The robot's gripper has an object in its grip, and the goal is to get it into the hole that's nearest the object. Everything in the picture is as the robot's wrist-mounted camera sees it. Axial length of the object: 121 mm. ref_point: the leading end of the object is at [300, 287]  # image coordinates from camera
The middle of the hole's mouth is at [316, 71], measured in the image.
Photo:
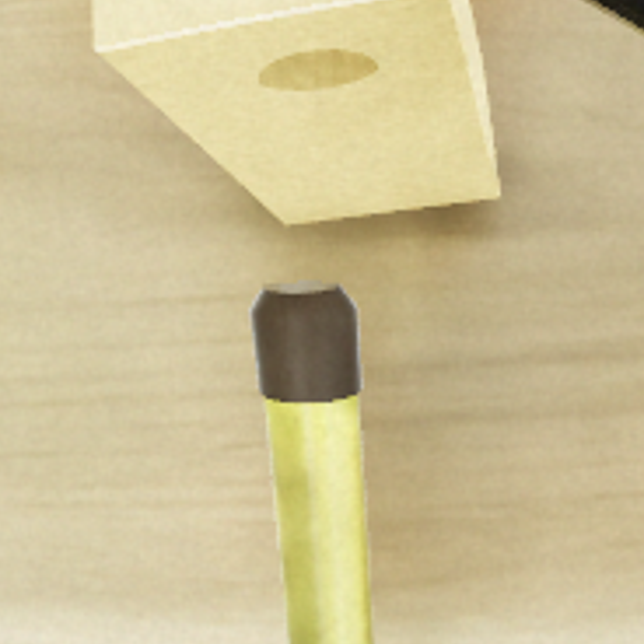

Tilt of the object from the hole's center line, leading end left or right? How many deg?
right, 2 deg
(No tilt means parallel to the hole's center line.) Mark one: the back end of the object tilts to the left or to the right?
left
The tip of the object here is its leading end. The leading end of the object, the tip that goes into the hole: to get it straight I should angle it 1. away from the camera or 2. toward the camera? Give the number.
1
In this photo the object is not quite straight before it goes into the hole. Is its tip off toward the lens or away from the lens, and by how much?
Toward the lens, 22°
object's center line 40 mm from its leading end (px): [310, 578]
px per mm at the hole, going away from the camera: 3.1
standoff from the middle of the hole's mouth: 28 mm
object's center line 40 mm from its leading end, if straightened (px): [321, 611]
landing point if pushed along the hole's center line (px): [284, 81]
